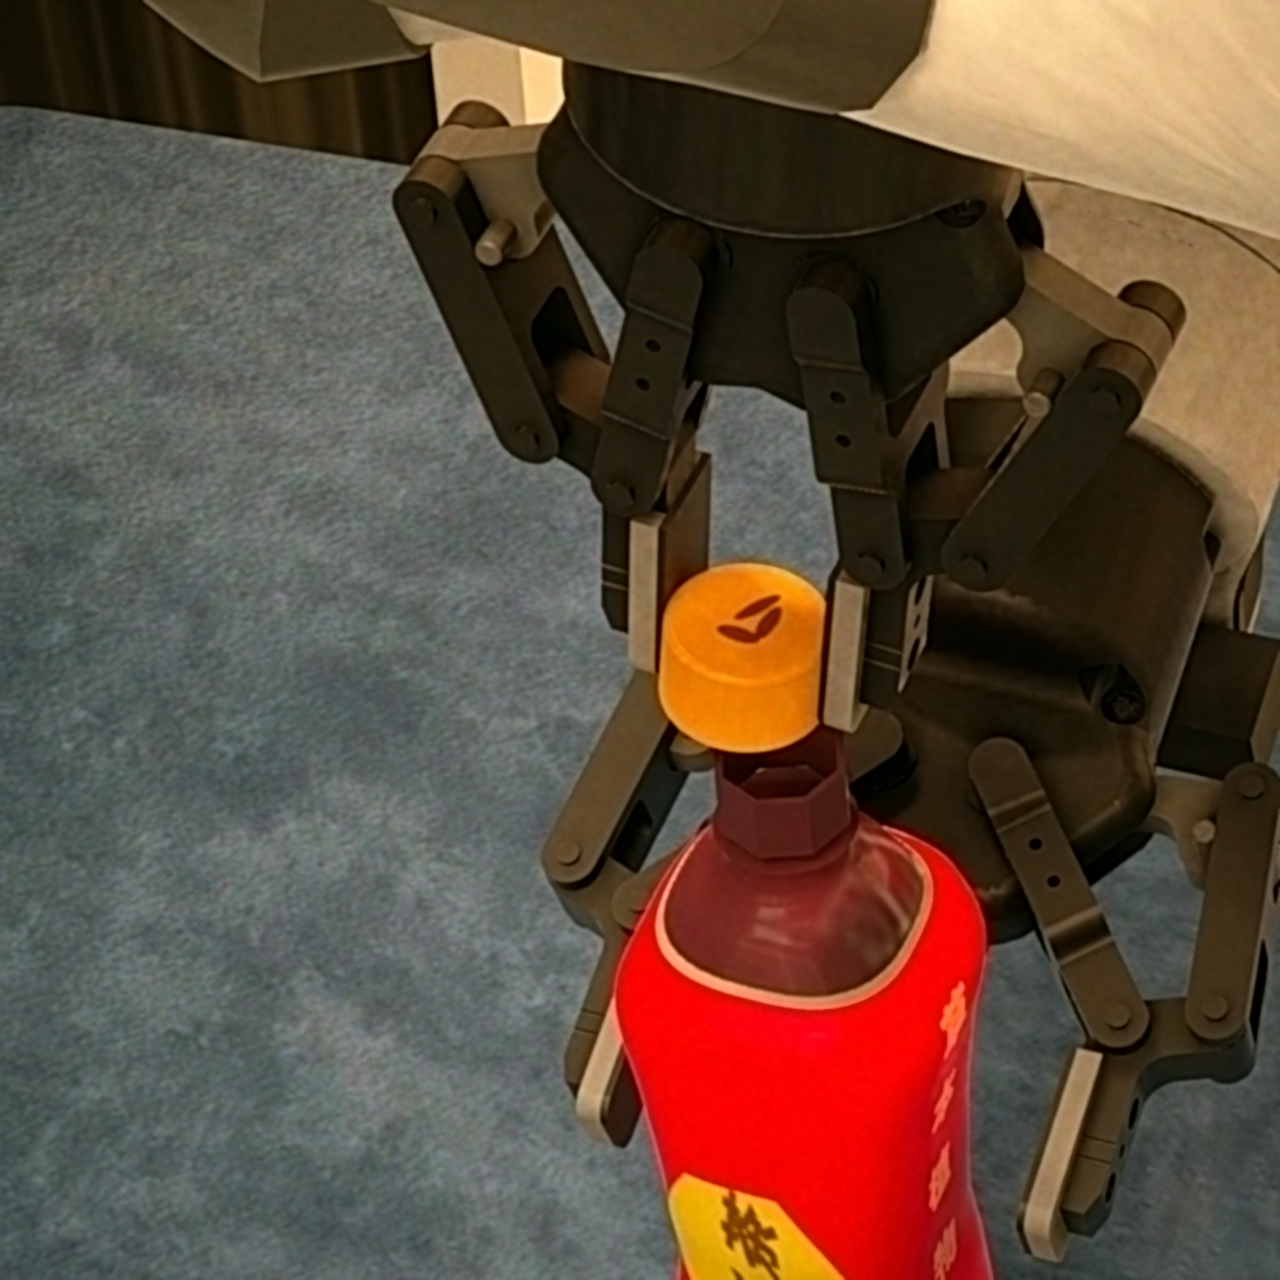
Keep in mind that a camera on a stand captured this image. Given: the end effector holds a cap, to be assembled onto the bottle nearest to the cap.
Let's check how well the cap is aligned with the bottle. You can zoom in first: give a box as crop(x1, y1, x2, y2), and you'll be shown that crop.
crop(540, 530, 910, 900)
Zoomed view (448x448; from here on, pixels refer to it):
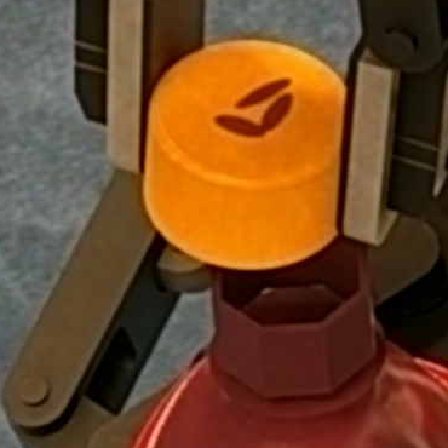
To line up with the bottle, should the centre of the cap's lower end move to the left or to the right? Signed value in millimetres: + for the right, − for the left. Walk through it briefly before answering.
Leading end at (247,195), bottle at (289,273)
Gap along the axis ≈ 11.6 mm
Pushed straight on, it lands at (253,249)
Its miss has a component of 33.7 px to the left
Scale that way ≈ 6.76 px/mm
Offset = 33.7 / 6.76 = 5.0 mm
Answer: 5.0
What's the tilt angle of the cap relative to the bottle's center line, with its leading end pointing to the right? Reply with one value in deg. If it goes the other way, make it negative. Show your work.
Leading end at (247,195)
10 mm back along its center line: (250,147)
If it were straight, that would be at (242,147)
The difference has a component of 8.0 px to the right
At about 6.87 px/mm, that's 8.0 / 6.87 = 1.2 mm
Its tail end leans asin(1.2 / 10) = 7° that way, so its leading end points to the left
Answer: -7
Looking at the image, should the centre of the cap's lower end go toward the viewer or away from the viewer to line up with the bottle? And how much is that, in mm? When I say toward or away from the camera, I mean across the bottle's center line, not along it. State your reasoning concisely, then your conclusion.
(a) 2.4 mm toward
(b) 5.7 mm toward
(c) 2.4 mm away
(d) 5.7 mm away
Leading end at (247,195), bottle at (289,273)
Gap along the axis ≈ 11.6 mm
Pushed straight on, it lands at (253,249)
Its miss has a component of 27.8 px away from the viewer
Scale that way ≈ 4.91 px/mm
Offset = 27.8 / 4.91 = 5.7 mm
Answer: b
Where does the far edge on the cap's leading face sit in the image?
(239,121)
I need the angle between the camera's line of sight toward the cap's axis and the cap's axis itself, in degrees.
44°
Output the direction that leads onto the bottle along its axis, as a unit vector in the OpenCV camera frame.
[0.09, 0.70, 0.71]
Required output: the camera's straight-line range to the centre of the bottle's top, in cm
84.0 cm
